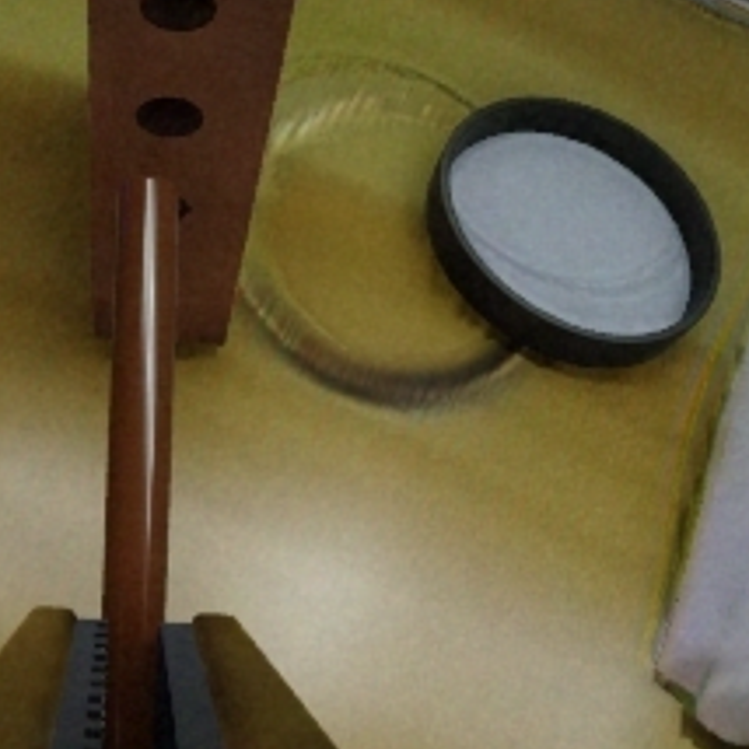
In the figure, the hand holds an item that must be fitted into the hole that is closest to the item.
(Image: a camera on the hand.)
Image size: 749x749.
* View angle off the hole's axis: 50.3°
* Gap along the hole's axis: 12.4 mm
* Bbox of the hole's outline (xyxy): [135, 96, 203, 137]
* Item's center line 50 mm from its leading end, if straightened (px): (125, 622)
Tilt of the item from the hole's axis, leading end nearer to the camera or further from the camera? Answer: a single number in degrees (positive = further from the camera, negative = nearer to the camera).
-7.7
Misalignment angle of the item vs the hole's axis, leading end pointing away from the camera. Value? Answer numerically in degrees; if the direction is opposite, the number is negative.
-7.7
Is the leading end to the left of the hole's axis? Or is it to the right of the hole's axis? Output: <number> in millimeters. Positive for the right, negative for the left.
-1.9
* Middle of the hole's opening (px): (169, 117)
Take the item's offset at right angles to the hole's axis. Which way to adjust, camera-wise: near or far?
Far.
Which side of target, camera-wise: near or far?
Near.
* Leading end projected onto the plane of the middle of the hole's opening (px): (152, 102)
